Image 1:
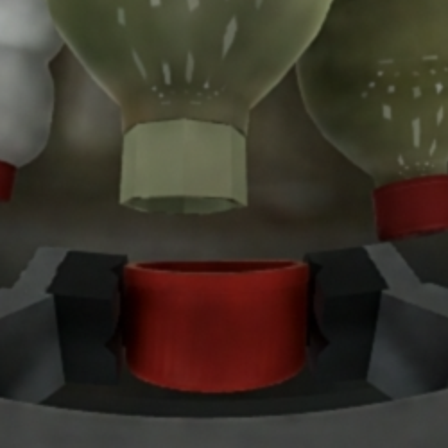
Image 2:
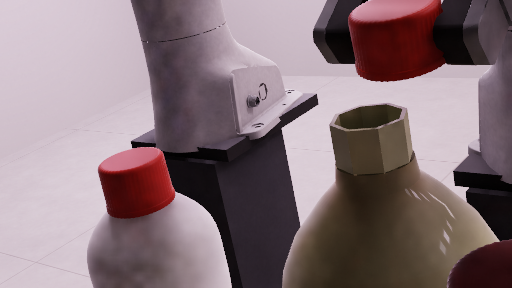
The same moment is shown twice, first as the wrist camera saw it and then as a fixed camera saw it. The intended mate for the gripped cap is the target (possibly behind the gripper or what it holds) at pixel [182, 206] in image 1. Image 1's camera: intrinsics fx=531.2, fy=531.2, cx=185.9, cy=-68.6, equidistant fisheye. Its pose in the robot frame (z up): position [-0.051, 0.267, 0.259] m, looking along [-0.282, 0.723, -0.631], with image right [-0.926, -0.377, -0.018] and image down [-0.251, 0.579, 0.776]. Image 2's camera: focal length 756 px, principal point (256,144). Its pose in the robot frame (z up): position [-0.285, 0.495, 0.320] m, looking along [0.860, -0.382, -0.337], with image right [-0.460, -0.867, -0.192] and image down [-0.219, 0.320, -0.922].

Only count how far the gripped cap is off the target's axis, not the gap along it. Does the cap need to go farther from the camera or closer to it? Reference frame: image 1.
Farther from the camera, by 15.9 mm.
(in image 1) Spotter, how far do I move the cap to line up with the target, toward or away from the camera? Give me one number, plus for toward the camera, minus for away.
-15.9 mm
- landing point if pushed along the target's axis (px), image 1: (216,191)
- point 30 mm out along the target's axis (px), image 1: (179,350)
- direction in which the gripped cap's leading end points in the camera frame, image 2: [0.26, 0.87, 0.43]
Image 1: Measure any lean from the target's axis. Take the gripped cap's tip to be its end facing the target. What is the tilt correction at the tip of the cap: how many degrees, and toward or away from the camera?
7° away from the camera
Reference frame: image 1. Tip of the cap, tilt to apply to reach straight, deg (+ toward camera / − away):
-7°
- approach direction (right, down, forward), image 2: [0.19, 0.92, 0.34]
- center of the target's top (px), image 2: (367,116)
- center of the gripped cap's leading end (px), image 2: (403,61)
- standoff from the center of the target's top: 1.34 cm
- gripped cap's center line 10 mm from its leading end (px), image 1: (216,321)
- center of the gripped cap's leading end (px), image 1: (216,266)
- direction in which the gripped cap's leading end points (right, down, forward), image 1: [0.01, -0.85, 0.53]
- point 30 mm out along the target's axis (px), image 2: (353,24)
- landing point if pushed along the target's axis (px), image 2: (408,100)
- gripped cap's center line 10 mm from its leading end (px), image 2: (398,32)
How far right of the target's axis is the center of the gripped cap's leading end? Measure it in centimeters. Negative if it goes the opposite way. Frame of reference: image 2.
1.37
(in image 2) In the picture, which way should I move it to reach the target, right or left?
left
